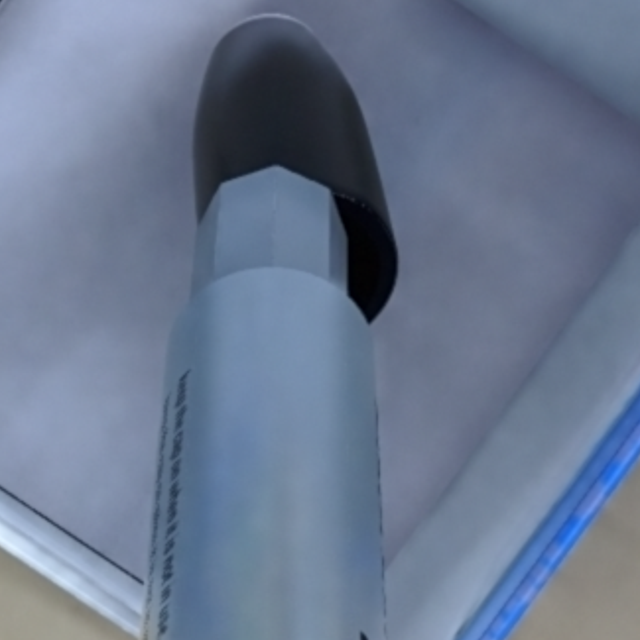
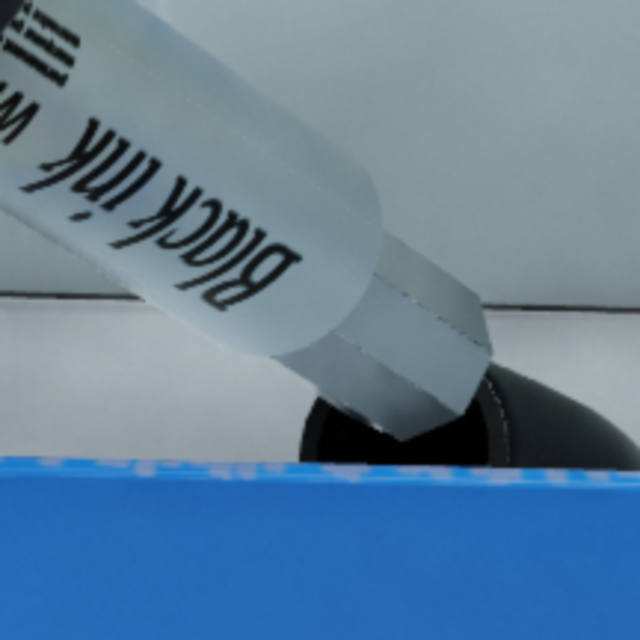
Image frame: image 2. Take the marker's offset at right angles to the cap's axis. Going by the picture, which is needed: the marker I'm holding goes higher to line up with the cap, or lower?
lower
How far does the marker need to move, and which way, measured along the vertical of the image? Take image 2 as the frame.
8.8 mm toward the bottom
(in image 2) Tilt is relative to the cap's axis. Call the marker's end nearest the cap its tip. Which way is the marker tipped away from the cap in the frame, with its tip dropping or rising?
dropping
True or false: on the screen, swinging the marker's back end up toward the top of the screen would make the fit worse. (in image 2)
True
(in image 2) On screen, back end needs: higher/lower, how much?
Lower, 6°
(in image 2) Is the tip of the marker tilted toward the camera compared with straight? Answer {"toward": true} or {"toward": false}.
{"toward": true}
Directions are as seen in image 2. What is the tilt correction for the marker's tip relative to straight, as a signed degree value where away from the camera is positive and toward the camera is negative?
+3°
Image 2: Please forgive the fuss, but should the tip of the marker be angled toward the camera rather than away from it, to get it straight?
No
